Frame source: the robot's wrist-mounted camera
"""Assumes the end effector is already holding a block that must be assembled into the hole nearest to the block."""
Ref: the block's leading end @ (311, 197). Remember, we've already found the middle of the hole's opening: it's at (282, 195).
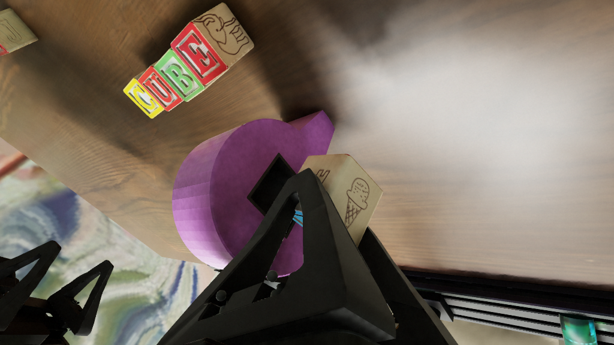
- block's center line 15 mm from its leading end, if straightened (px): (334, 194)
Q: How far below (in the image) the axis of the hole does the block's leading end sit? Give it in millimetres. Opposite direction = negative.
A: 2.7
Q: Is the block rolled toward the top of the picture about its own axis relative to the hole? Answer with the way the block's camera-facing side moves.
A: no
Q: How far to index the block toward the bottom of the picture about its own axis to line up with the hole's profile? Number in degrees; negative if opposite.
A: -8.4
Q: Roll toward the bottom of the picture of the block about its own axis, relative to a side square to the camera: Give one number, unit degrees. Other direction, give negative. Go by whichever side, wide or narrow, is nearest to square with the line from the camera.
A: -27.6
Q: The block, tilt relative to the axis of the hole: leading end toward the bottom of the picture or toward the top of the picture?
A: up
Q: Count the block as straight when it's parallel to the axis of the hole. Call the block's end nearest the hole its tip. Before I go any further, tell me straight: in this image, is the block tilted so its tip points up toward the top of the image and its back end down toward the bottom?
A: Yes
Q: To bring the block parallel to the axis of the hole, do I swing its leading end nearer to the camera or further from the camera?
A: nearer
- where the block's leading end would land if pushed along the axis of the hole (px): (282, 200)
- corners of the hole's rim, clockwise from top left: (279, 156), (309, 193), (286, 234), (250, 197)
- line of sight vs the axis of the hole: 42.4°
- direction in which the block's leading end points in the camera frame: [-0.60, -0.01, 0.80]
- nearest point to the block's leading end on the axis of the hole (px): (311, 191)
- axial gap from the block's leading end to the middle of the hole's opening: 21.5 mm
